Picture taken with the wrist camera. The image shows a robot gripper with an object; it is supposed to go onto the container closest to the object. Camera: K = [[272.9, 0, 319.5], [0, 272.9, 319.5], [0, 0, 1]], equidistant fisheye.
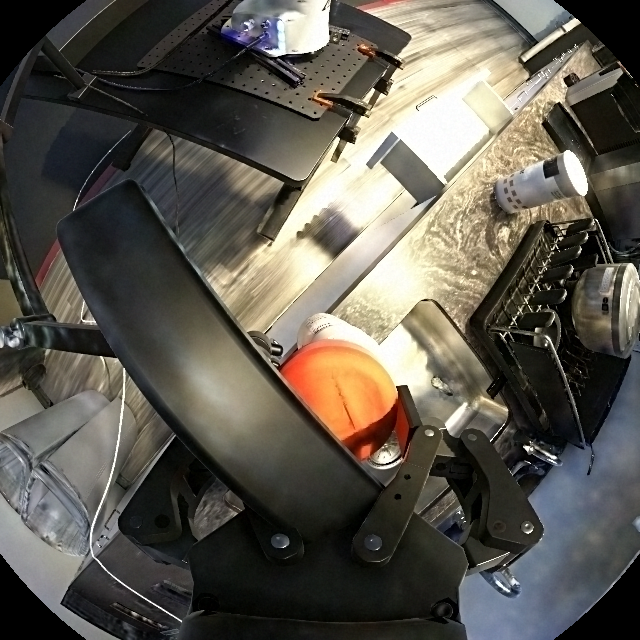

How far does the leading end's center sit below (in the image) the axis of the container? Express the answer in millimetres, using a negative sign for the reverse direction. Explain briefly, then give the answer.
Leading end at (333, 393), container at (349, 369)
Gap along the axis ≈ 56.3 mm
Pushed straight on, it lands at (320, 369)
Its miss has a component of 1.7 px toward the top of the picture
Scale that way ≈ 1.14 px/mm
Offset = 1.7 / 1.14 = 1.5 mm
Final answer: -1.5
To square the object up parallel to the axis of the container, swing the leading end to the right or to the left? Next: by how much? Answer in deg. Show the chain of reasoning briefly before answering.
Leading end at (333, 393)
30 mm back along its center line: (332, 413)
If it were straight, that would be at (344, 413)
The difference has a component of 11.9 px to the left
At about 1.85 px/mm, that's 11.9 / 1.85 = 6.4 mm
Its tail end leans asin(6.4 / 30) = 12° that way, so its leading end points to the right
Final answer: Left, 12 degrees
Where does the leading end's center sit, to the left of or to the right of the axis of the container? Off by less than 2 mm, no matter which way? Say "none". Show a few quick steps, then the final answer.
Leading end at (333, 393), container at (349, 369)
Gap along the axis ≈ 56.3 mm
Pushed straight on, it lands at (320, 369)
Its miss has a component of 28.8 px to the left
Scale that way ≈ 1.17 px/mm
Offset = 28.8 / 1.17 = 24.6 mm
Final answer: Left
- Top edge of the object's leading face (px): (334, 337)
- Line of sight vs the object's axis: 21 degrees
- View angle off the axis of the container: 22 degrees
